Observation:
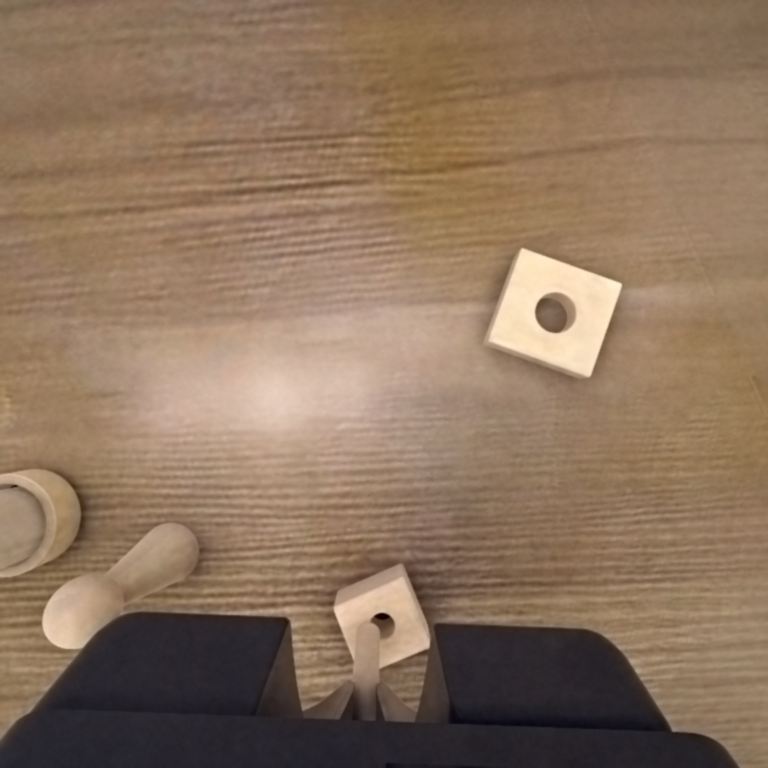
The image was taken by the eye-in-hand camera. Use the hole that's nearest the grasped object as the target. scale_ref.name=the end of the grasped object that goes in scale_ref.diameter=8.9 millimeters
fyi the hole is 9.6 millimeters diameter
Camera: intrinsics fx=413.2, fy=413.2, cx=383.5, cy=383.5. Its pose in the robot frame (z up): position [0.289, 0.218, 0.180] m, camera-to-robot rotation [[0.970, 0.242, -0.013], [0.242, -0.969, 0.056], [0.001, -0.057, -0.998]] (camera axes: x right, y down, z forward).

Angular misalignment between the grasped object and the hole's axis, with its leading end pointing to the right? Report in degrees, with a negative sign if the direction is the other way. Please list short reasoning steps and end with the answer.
Leading end at x=368, y=631
30 mm back along its center line: x=363, y=713
If it were straight, that would be at x=364, y=685
The difference has a component of 0.2 px to the left
At about 3.31 px/mm, that's 0.2 / 3.31 = 0.1 mm
Its back end leans asin(0.1 / 30) = 0° that way
Final answer: 0
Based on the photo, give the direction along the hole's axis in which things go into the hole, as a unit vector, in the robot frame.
[0.00, 0.00, -1.00]
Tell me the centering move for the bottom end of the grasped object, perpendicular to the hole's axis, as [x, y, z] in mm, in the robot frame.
[5.3, 0.2, 0.0]
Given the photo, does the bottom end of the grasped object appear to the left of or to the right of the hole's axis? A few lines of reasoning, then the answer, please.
Leading end at x=368, y=631, hole at x=382, y=626
Gap along the axis ≈ 5.4 mm
Pushed straight in, it lands at x=368, y=623
Its miss has a component of 13.6 px to the left
Scale that way ≈ 2.59 px/mm
Offset = 13.6 / 2.59 = 5.3 mm
Final answer: Left
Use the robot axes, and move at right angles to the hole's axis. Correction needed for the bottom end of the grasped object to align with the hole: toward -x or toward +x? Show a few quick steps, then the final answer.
Move to the right ≈ 5.3 mm, along [0.98, 0.21, 0.00]
Move away from the viewer ≈ 0.9 mm, along [0.21, -0.98, 0.00]
x: 5.3 × 0.98 + 0.9 × 0.21 = 5.4 mm
Final answer: +x
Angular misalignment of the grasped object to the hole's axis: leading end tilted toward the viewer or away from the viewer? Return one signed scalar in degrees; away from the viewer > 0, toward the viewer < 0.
-18
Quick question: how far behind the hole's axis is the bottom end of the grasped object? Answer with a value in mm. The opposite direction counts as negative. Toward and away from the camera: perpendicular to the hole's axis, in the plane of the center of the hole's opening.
-0.9
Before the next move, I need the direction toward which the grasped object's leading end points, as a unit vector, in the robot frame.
[-0.06, 0.30, -0.95]
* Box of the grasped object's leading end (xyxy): [356, 621, 380, 640]
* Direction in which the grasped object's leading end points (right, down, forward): [0.01, -0.25, 0.97]
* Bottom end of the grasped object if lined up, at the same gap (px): x=382, y=634
